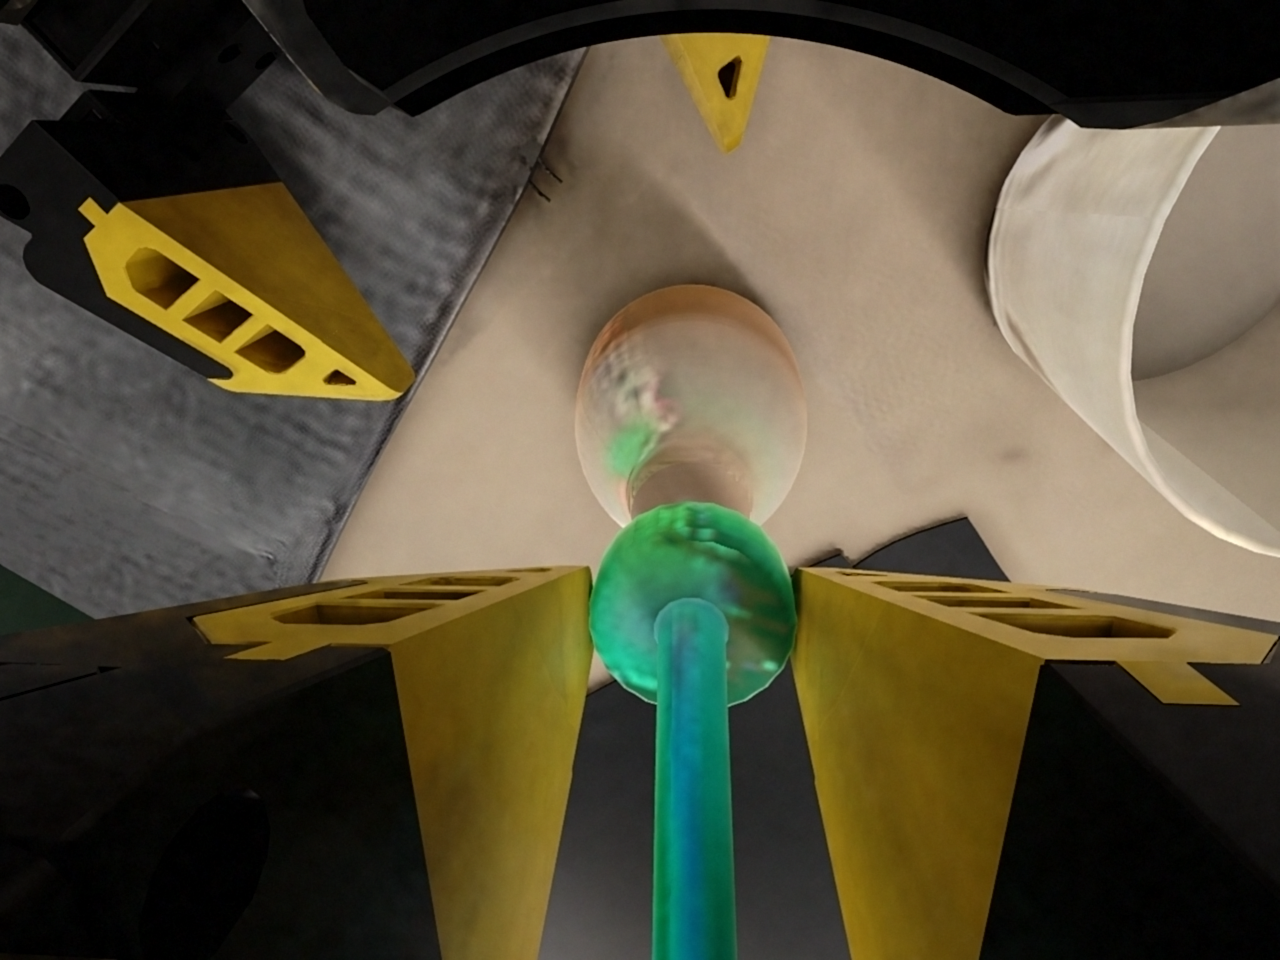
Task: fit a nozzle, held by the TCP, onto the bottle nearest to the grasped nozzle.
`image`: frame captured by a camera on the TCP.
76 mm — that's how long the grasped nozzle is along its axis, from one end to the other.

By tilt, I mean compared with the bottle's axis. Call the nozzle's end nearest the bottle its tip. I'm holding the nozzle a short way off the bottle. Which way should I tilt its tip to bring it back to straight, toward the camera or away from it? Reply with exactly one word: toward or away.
toward
